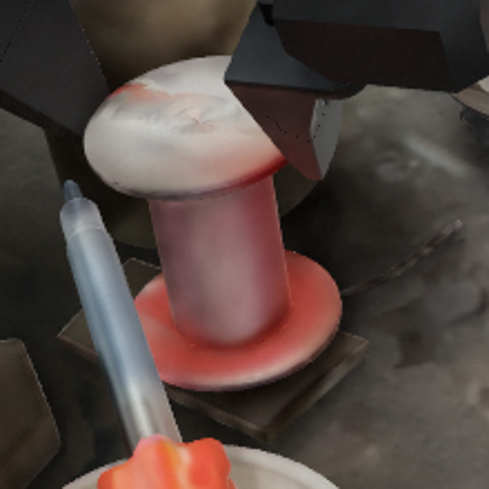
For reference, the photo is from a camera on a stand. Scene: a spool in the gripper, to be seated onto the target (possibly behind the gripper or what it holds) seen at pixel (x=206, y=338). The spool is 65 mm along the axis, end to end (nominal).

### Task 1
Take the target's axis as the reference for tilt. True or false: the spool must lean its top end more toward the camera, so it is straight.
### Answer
True
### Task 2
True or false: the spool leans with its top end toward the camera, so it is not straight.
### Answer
False
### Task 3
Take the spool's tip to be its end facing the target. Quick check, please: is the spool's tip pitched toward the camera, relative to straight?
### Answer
Yes
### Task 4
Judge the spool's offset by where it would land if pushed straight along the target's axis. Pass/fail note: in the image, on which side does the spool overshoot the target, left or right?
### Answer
Right
